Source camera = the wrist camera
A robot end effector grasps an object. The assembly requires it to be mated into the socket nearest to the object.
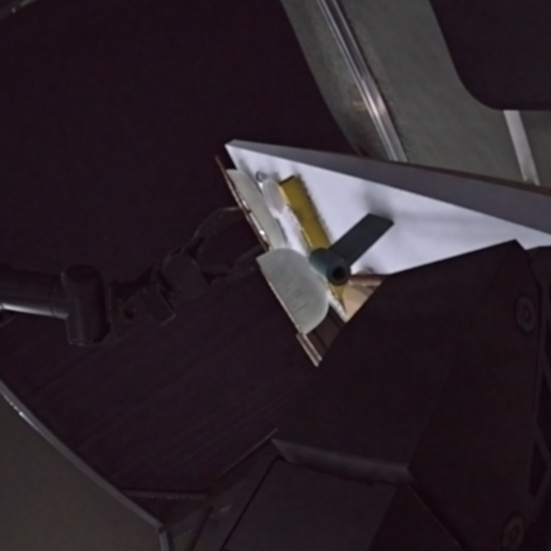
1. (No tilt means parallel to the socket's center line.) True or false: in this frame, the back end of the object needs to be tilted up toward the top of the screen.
False
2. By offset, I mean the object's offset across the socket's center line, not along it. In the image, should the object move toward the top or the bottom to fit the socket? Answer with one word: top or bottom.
top
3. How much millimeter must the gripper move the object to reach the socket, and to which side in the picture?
4.2 mm to the left
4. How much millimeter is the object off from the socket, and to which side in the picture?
4.2 mm to the right
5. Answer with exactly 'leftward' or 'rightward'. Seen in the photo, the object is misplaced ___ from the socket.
rightward
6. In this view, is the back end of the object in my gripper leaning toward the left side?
No
